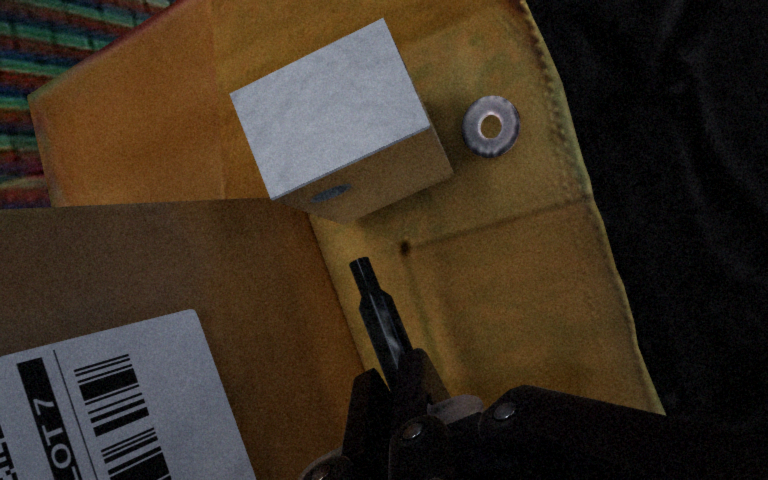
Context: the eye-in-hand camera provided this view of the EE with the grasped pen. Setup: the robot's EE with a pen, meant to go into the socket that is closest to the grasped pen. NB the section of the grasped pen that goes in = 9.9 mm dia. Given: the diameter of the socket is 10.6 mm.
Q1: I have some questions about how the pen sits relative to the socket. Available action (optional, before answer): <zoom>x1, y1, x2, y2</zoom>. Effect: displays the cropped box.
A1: <zoom>230, 120, 490, 380</zoom>
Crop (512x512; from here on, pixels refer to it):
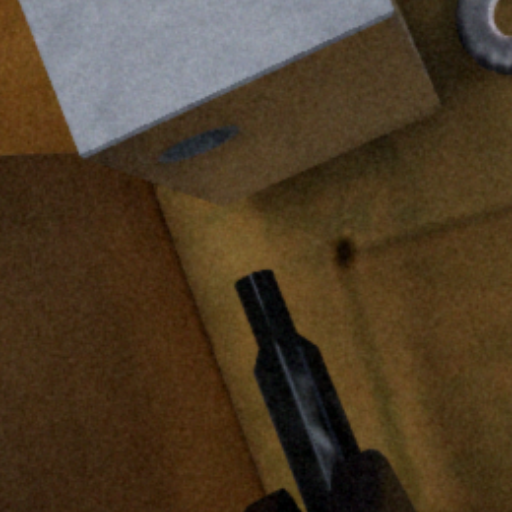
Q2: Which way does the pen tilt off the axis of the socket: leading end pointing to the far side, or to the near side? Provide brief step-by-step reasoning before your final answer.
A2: If it were straight, the pen would be seen about 83° from end-on
It's seen about 74° from end-on
Its rear end leans 83 - 74 = 9° to the near side, so its leading end points to the far side
So: far side
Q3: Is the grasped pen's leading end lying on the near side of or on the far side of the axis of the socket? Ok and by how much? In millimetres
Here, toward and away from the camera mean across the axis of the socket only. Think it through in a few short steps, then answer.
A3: Leading end at [253, 278], socket at [199, 144]
Gap along the axis ≈ 23.3 mm
Pushed straight in, it lands at [194, 133]
Its miss has a component of 12.0 px to the near side
Scale that way ≈ 1.56 px/mm
Offset = 12.0 / 1.56 = 7.7 mm
So: 7.7 mm to the near side
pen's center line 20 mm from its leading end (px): [303, 405]
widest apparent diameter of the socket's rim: 69 px
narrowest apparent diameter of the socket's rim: 16 px
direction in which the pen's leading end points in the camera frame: [-0.36, -0.88, 0.30]
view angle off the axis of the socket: 77°
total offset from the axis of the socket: 7.7 mm
